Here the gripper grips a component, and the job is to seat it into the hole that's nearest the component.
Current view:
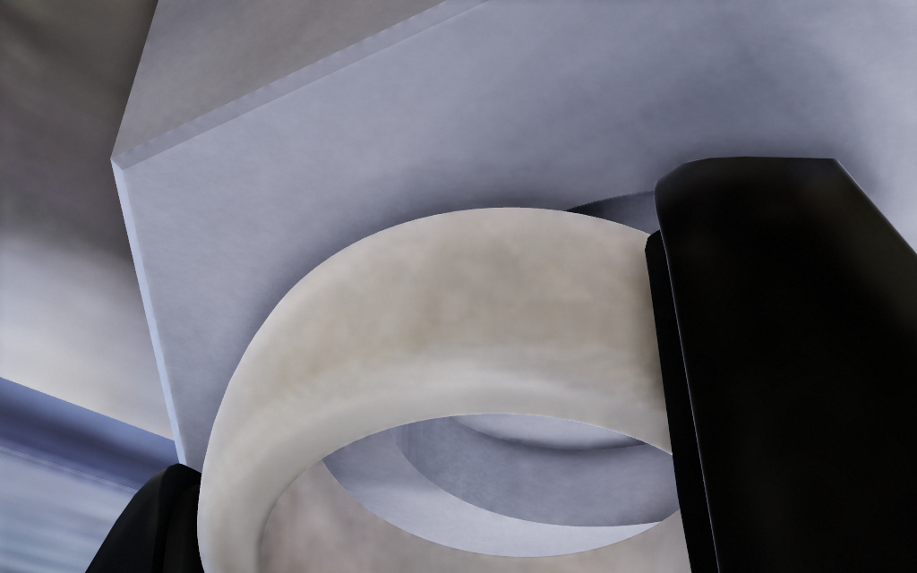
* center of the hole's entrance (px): (644,389)
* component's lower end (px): (514,422)
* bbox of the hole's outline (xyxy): [381, 188, 913, 526]
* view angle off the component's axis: 46°
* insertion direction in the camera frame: [-0.06, -0.72, 0.70]
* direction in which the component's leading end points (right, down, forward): [0.07, -0.61, 0.79]
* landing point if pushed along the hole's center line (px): (508,367)
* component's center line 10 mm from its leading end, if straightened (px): (528,539)
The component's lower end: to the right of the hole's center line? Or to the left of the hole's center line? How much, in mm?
left, 10.6 mm
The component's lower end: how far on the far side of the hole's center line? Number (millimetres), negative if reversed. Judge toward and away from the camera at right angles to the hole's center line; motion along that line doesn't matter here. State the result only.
-5.9
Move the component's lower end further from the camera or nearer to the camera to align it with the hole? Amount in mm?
further, 5.9 mm
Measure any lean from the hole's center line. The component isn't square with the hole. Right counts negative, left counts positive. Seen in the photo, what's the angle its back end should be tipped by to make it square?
-6°
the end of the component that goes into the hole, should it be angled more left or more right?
left
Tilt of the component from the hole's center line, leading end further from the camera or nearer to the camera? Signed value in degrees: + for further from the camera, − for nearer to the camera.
9
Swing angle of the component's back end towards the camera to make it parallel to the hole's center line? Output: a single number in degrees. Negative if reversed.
-9
